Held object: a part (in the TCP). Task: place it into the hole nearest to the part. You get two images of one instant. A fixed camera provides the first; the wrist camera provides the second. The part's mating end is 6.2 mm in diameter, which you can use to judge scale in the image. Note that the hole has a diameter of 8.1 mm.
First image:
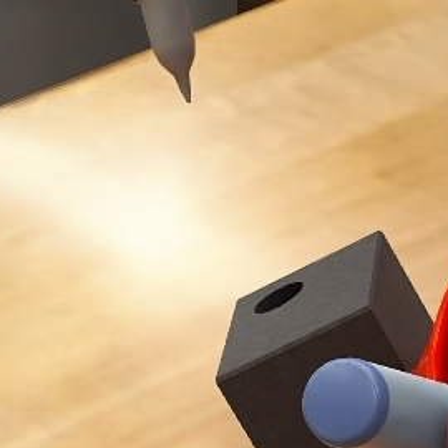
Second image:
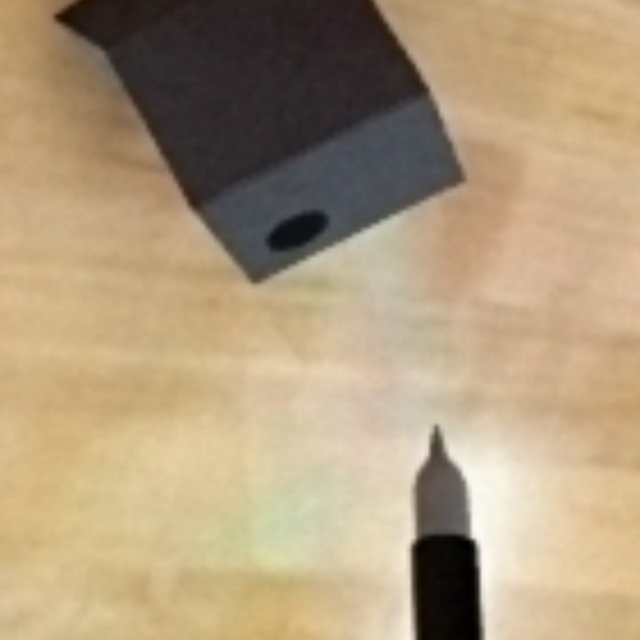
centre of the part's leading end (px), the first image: [189, 102]
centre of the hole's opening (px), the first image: [278, 297]
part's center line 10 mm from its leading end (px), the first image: [170, 31]
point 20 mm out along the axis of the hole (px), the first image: [209, 179]
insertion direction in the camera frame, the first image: [0.49, 0.82, 0.30]
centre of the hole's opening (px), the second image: [297, 231]
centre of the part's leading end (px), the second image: [436, 426]
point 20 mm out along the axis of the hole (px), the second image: [369, 365]
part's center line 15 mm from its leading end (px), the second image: [443, 547]
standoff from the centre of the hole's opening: 0.0317 m
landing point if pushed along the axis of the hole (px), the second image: [316, 204]
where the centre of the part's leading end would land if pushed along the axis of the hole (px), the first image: [301, 295]
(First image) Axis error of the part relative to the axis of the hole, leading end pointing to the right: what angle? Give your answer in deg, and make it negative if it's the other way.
-15
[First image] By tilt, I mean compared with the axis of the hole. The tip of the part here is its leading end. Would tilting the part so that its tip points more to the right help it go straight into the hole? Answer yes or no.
yes
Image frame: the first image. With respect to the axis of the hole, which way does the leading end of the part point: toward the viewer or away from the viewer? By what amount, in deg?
17 degrees toward
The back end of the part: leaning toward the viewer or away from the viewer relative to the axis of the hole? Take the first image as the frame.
away
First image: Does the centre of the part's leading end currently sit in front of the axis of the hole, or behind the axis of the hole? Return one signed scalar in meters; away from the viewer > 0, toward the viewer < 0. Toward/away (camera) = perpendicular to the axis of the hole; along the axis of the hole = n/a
-0.0046
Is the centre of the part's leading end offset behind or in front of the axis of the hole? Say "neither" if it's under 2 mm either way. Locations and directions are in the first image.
in front
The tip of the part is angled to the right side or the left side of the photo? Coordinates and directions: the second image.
It is angled to the right side.
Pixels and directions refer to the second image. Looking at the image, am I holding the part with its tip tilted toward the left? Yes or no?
No
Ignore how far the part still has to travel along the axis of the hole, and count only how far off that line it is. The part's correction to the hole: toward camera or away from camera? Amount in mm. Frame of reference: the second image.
Away from camera, 4.1 mm.
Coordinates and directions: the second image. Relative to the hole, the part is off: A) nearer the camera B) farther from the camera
A
